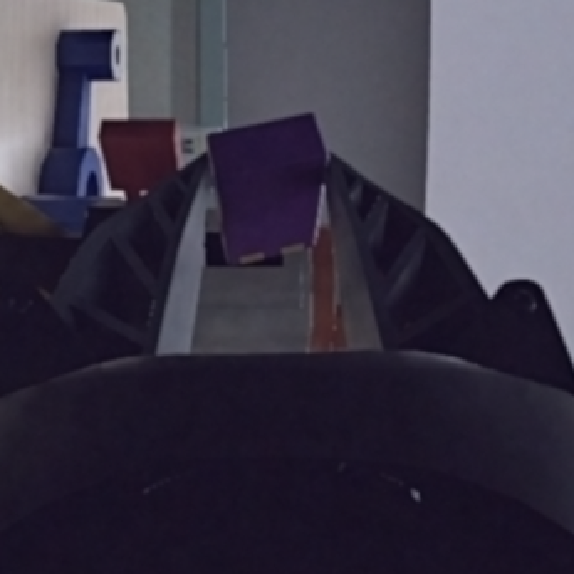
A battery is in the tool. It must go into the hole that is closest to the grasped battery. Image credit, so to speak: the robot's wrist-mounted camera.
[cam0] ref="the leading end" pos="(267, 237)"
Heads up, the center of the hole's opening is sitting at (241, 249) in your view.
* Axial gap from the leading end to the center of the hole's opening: 22.1 mm
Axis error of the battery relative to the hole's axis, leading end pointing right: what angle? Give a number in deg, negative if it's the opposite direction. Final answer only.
1
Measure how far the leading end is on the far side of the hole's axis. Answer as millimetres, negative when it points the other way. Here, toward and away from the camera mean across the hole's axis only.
-11.8
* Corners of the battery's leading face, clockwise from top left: (218, 227), (304, 208), (316, 247), (228, 267)
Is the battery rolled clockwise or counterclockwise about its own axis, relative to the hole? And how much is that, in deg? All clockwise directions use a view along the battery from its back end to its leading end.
Counterclockwise, 13 deg
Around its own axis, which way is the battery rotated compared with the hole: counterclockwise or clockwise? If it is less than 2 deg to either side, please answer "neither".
Counterclockwise
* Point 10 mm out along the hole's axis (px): (240, 229)
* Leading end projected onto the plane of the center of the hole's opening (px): (266, 281)
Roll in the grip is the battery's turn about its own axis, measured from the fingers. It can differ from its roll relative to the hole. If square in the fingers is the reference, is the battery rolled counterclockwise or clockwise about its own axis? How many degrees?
Counterclockwise, 14 deg
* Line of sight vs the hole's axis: 35 deg
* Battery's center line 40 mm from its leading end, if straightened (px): (268, 133)
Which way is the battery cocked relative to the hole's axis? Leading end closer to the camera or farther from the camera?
Farther
